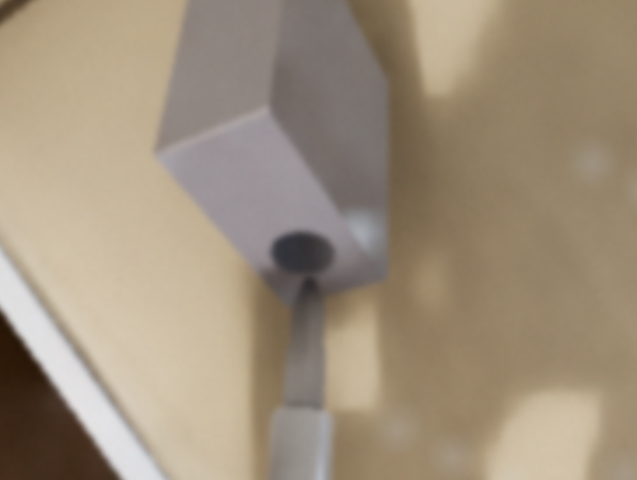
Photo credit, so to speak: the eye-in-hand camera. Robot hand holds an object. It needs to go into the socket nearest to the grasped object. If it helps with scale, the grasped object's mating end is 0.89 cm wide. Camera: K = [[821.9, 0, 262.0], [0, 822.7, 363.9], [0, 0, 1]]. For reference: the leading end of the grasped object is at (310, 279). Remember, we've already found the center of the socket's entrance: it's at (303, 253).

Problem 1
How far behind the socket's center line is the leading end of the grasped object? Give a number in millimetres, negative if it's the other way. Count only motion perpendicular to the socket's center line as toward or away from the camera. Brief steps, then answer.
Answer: Leading end at (310, 279), socket at (303, 253)
Gap along the axis ≈ 1.5 mm
Pushed straight in, it lands at (310, 272)
Its miss has a component of 17.9 px away from the viewer
Scale that way ≈ 4.2 px/mm
Offset = 17.9 / 4.2 = 4.3 mm
Answer: 4.3
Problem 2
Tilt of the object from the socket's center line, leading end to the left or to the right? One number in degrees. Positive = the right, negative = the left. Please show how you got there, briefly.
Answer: Leading end at (310, 279)
20 mm back along its center line: (303, 403)
If it were straight, that would be at (302, 391)
The difference has a component of 2.0 px to the right
At about 6.99 px/mm, that's 2.0 / 6.99 = 0.3 mm
Its tail end leans asin(0.3 / 20) = 1° that way, so its leading end points to the left
Answer: -1
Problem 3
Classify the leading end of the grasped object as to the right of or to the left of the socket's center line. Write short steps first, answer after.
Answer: Leading end at (310, 279), socket at (303, 253)
Gap along the axis ≈ 1.5 mm
Pushed straight in, it lands at (310, 272)
Its miss has a component of 8.9 px to the right
Scale that way ≈ 6.55 px/mm
Offset = 8.9 / 6.55 = 1.4 mm
Answer: Right
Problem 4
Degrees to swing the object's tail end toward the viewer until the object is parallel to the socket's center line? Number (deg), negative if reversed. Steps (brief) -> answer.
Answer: If it were straight, the object would be seen about 52° from end-on
It's seen about 64° from end-on
Its tail end leans 64 - 52 = 12° away from the viewer, so its leading end points toward the viewer
Answer: 12
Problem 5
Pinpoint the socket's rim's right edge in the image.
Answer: (336, 255)
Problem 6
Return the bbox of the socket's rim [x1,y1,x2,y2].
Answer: [270, 231, 335, 274]
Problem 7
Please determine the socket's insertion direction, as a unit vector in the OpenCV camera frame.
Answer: [0.08, -0.84, 0.53]
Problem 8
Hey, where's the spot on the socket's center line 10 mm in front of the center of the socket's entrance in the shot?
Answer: (299, 307)
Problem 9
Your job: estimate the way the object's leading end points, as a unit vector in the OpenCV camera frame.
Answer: [0.07, -0.94, 0.34]
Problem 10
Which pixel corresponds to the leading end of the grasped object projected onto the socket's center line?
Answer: (302, 261)
